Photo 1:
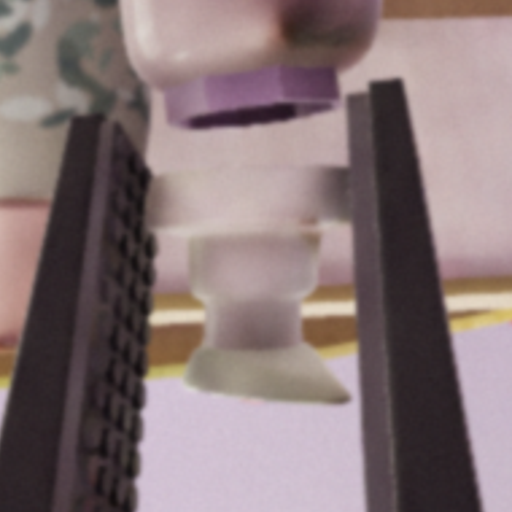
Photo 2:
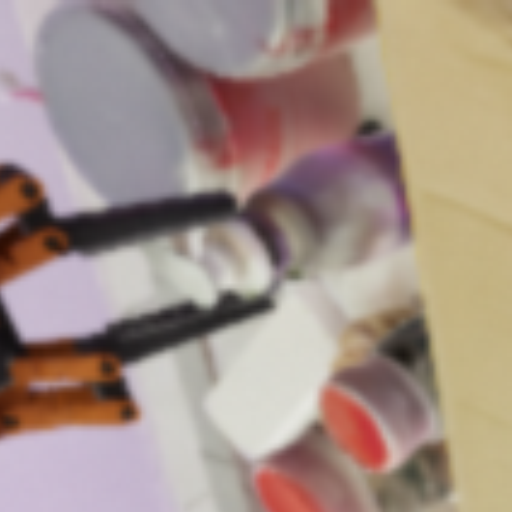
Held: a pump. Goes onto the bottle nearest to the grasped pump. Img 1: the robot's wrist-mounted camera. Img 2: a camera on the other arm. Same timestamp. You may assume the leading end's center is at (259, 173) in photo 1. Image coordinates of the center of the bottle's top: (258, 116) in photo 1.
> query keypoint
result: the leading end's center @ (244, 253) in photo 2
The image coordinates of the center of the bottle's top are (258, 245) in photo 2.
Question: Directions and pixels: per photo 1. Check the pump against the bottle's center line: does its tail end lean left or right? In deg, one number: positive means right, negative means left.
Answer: -5
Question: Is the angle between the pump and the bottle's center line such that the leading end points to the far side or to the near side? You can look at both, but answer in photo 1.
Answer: Far side
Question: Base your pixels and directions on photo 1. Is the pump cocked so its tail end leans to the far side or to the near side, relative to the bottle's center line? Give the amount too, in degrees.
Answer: Near side, 2 degrees
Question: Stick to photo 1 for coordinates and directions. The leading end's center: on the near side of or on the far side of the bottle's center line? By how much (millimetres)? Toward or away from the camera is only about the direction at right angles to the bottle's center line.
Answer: Hard to tell from this view: somewhere between 5.0 mm to the near side and 6.0 mm to the far side. A closer look or another angle would help.
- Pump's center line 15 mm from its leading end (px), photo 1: (262, 283)
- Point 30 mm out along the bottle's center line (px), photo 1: (281, 335)
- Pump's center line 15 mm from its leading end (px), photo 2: (216, 266)
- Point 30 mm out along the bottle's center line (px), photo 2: (203, 268)
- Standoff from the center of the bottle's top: 8.0 mm
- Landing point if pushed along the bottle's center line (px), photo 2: (258, 247)
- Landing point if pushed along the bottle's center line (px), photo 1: (253, 117)
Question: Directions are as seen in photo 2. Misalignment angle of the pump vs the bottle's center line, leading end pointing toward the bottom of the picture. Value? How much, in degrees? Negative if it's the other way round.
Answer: -3
